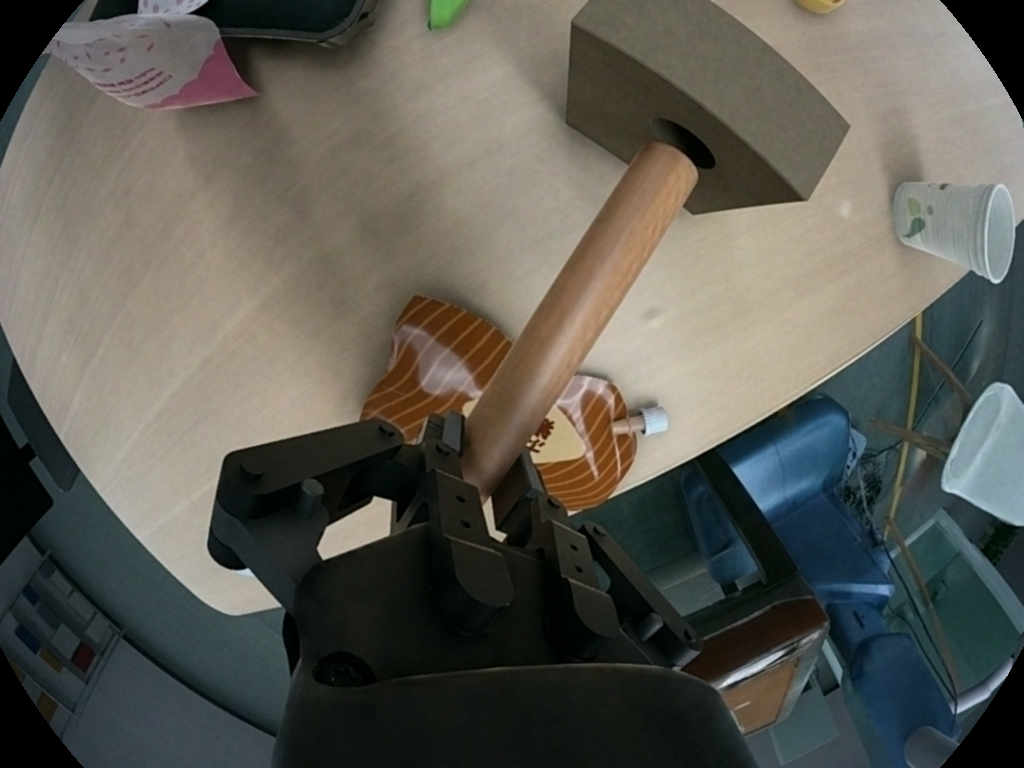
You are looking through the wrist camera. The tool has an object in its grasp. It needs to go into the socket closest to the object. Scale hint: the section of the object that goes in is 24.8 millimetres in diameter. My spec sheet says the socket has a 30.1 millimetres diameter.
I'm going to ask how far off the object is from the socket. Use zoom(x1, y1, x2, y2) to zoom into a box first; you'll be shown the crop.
zoom(460, 90, 750, 380)
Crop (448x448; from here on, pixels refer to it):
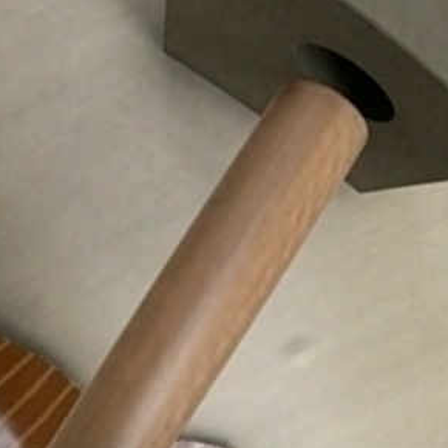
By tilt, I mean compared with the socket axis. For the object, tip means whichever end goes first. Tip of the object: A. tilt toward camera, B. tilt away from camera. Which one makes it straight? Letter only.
A
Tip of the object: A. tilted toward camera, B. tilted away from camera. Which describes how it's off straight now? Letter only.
B
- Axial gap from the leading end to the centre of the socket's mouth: 8.0 mm
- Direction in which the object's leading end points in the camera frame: [0.53, -0.82, -0.21]
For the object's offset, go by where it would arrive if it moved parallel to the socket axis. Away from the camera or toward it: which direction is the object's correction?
Toward the camera.
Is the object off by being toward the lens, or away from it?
Away from the lens, 1.7 mm.
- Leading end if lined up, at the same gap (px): (326, 106)
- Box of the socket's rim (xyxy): [291, 43, 394, 122]
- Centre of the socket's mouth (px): (342, 83)
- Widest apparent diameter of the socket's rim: 123 px
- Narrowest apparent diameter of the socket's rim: 42 px
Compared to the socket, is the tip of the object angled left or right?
Left.
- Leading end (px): (326, 108)
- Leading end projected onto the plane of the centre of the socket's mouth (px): (343, 86)
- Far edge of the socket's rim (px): (331, 99)
